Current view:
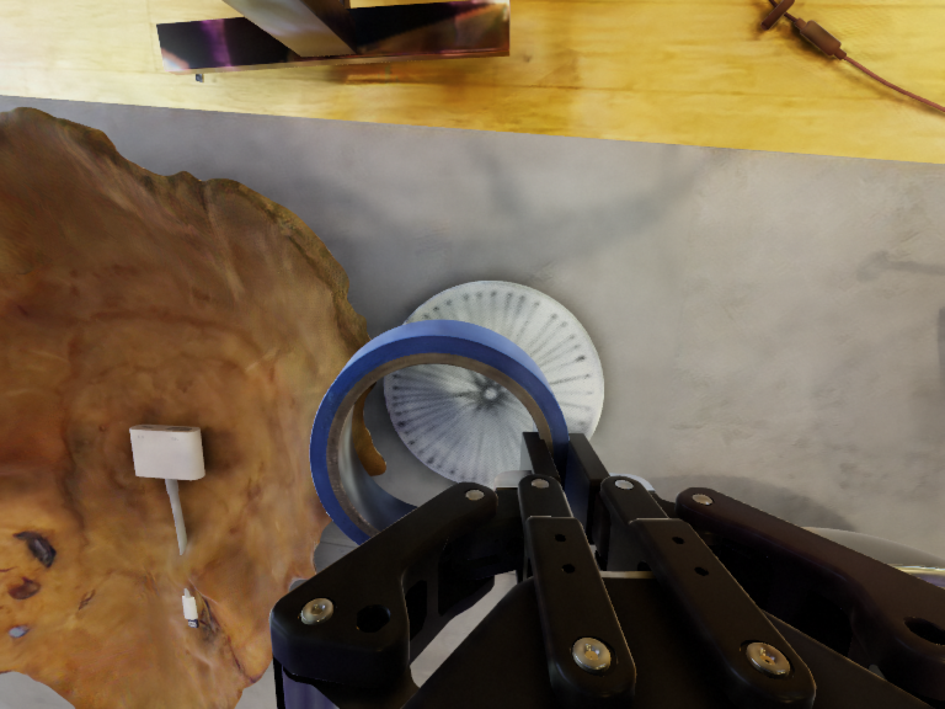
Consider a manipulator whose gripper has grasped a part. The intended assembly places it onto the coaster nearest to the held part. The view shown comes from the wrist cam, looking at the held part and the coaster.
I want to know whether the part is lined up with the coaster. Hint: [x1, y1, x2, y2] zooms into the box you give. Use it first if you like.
[310, 200, 740, 630]
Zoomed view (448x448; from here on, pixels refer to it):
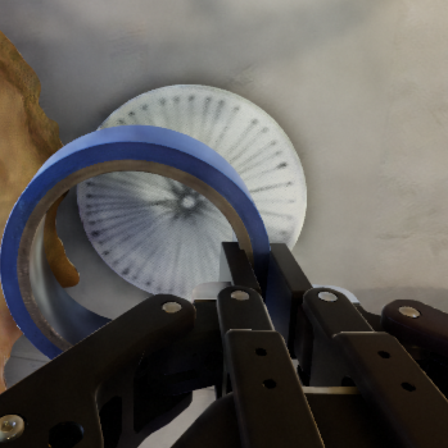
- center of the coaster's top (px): [188, 201]
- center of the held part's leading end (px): [138, 242]
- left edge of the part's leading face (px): [19, 210]
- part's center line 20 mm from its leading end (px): [135, 269]
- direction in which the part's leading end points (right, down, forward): [0.00, -0.30, 0.95]
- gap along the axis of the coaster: 33.4 mm
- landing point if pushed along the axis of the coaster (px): [152, 210]
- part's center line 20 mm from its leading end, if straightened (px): [127, 268]
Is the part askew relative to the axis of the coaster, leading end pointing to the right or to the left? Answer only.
left
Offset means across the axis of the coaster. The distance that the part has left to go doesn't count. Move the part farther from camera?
No
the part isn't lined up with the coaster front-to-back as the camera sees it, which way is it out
back, away from the camera
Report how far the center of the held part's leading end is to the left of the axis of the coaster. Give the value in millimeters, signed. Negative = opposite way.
14.3
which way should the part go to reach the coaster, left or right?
right
